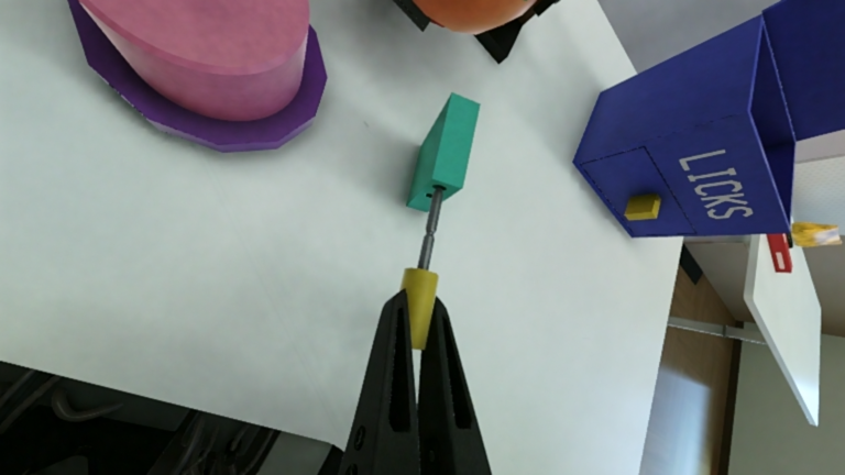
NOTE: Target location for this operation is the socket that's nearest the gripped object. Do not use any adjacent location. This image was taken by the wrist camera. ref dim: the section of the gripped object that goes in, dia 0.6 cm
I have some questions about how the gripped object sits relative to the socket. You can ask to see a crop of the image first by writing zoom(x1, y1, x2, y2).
zoom(370, 140, 490, 260)
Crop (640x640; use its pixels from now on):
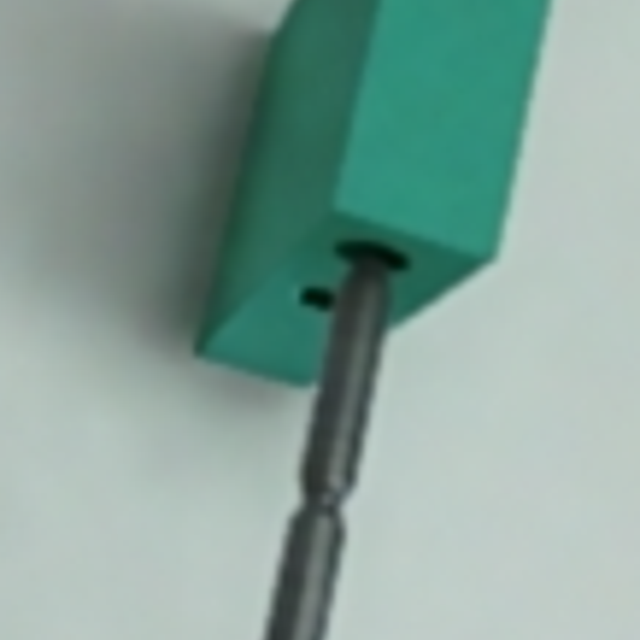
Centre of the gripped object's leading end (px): x=371, y=262
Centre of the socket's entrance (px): x=372, y=256
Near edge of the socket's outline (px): x=375, y=242
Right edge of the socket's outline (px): x=410, y=264
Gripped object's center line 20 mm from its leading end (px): x=335, y=439
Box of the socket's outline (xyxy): [334, 240, 410, 272]
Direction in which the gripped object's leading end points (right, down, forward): [0.20, -0.94, 0.28]

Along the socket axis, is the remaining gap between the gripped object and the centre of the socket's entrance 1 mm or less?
Yes
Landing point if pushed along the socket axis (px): x=373, y=254

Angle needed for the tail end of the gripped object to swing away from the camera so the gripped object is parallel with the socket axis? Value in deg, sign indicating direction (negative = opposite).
+7

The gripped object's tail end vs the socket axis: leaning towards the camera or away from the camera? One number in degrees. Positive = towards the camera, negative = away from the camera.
+7
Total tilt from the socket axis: 7 deg
